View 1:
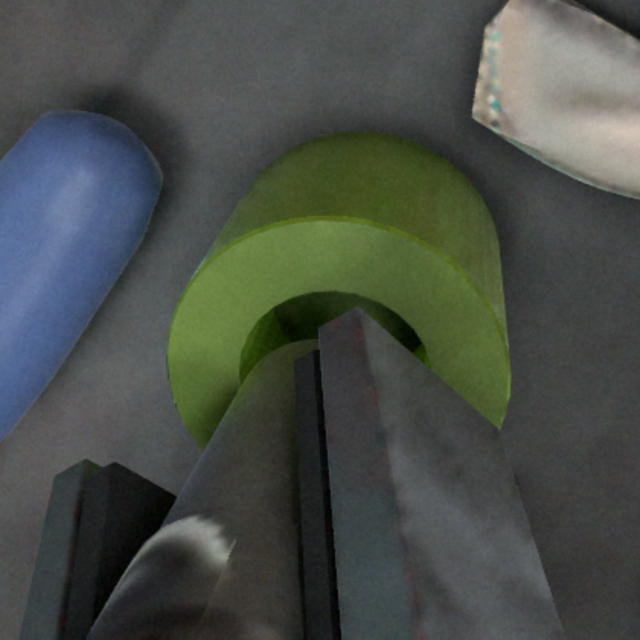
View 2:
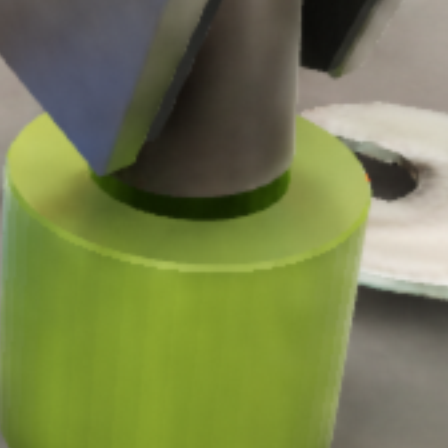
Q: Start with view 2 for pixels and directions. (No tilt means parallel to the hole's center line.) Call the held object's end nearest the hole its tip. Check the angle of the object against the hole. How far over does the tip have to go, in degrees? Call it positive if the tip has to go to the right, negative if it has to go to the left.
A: -4°
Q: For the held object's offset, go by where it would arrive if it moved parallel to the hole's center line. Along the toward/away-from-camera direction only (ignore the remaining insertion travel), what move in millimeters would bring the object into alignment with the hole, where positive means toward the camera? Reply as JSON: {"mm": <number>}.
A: {"mm": -3.2}
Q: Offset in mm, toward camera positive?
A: 3.2 mm
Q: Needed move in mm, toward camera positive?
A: -3.2 mm
